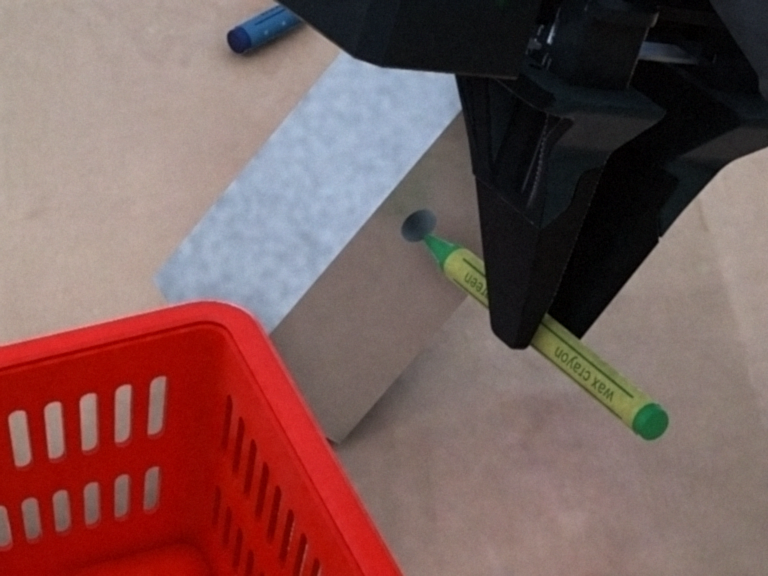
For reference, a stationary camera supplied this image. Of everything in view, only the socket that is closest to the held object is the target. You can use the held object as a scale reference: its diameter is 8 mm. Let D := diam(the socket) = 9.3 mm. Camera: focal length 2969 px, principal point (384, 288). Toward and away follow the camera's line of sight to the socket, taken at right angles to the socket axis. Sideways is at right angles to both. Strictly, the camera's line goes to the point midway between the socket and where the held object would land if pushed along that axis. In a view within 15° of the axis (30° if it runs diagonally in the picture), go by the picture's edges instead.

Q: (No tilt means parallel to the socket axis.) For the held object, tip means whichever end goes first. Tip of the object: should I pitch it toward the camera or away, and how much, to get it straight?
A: Toward, 2°
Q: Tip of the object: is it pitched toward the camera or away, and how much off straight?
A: Away, 2°
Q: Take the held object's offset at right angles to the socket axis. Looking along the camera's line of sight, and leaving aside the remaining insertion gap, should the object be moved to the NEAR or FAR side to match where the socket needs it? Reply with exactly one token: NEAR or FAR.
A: NEAR
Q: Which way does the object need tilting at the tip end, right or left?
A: Right
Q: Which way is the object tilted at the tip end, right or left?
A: Left
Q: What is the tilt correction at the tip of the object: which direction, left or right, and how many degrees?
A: Right, 8°
